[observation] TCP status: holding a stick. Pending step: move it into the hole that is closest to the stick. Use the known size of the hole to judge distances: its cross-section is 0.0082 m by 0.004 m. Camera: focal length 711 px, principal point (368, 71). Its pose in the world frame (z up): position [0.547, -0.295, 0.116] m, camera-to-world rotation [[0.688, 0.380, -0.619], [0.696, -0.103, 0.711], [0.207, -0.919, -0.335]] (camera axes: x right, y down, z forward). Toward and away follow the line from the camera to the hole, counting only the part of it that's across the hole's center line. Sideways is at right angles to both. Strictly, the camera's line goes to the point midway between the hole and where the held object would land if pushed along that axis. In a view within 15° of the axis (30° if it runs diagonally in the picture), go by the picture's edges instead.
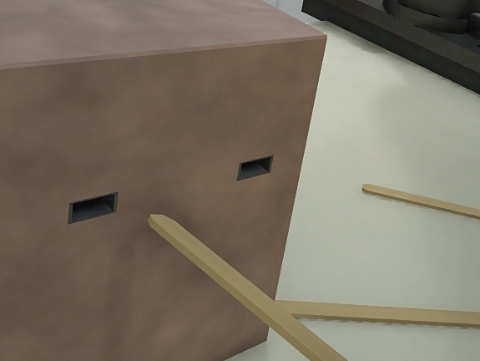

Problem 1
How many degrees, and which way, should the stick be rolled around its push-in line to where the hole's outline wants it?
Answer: 21° counterclockwise.
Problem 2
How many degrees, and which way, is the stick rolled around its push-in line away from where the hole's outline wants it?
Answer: 21° clockwise.
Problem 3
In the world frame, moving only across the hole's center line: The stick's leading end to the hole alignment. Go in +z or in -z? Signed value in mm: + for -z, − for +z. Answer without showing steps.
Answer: 0.5
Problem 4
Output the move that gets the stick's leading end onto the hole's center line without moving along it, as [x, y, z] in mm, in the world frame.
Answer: [0.0, -8.2, -0.5]
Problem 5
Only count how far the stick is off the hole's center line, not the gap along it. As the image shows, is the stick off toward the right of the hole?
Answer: Yes
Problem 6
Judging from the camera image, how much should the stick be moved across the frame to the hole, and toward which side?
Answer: 6.8 mm toward the left
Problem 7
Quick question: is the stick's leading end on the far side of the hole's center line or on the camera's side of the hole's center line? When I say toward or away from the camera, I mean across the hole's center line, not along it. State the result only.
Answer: far side
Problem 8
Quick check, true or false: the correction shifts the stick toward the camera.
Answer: True
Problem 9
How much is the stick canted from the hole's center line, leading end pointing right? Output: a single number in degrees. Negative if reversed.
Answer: -4
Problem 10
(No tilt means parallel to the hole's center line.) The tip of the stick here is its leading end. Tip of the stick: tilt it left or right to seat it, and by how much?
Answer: Right by 4°
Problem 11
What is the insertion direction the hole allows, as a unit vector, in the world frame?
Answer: [-1.00, 0.00, 0.00]
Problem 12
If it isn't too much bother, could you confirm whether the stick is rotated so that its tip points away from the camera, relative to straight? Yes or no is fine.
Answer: No
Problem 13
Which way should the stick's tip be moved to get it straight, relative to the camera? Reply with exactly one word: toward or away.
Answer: away
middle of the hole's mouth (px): (93, 207)
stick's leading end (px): (155, 217)
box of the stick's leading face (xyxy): [144, 214, 165, 220]
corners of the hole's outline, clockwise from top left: (72, 203), (115, 193), (113, 211), (71, 222)
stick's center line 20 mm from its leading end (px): (222, 272)
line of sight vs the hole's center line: 42°
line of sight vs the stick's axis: 50°
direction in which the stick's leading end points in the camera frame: [-0.75, -0.37, 0.54]
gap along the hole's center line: 8.5 mm
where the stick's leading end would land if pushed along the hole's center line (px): (133, 195)
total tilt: 6°
